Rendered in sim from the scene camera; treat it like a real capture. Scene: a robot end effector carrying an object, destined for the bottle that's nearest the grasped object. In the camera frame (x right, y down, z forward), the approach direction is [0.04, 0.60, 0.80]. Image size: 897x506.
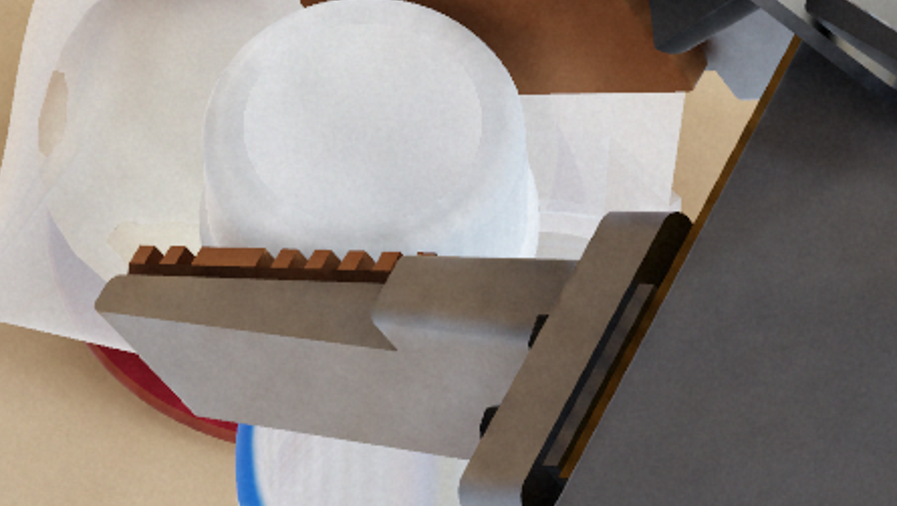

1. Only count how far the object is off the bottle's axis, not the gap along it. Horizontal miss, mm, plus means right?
-16 mm
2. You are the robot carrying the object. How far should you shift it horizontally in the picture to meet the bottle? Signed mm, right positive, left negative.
+16 mm
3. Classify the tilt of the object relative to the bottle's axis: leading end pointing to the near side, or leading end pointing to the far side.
far side
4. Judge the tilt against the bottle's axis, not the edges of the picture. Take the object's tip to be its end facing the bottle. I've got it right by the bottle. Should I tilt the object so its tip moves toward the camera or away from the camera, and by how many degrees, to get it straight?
Tip toward the camera, 5°
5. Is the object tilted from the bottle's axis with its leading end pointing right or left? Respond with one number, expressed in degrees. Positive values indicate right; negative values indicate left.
1
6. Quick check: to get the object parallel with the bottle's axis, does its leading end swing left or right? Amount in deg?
1° left
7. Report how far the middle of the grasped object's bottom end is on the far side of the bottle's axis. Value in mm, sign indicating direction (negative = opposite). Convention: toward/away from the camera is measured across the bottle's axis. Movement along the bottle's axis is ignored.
-3
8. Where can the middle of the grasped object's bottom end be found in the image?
(369, 224)
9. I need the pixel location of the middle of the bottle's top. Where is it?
(552, 233)
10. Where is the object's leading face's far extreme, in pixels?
(374, 83)
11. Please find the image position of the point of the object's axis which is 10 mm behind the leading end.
(365, 165)
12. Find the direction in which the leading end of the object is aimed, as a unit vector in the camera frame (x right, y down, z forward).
[0.07, 0.53, 0.84]
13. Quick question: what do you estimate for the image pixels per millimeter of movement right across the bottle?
11.1
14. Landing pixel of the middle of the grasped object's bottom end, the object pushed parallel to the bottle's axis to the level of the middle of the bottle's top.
(369, 252)
